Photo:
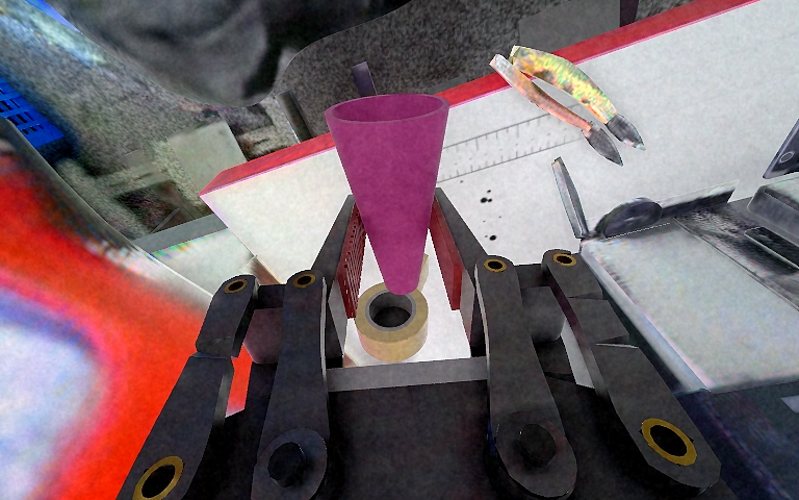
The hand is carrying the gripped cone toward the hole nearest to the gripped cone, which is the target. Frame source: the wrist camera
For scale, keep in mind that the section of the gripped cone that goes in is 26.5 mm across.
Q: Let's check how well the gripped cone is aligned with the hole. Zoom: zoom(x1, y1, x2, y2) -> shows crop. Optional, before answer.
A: zoom(270, 100, 540, 370)
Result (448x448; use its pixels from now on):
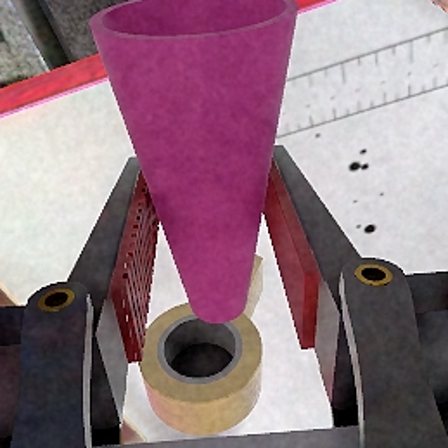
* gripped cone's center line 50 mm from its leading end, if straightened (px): (210, 193)
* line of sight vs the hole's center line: 36.8 deg
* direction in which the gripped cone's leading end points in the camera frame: [0.07, 0.77, 0.63]
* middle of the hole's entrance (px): (199, 346)
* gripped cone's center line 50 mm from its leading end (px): (207, 189)
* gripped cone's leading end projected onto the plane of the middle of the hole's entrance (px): (221, 344)
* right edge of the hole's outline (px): (235, 342)
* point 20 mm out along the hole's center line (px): (195, 315)

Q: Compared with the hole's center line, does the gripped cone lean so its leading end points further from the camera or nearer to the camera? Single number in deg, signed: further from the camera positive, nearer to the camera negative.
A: -2.4
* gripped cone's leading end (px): (218, 302)
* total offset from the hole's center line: 0.0093 m
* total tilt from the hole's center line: 2.5 deg
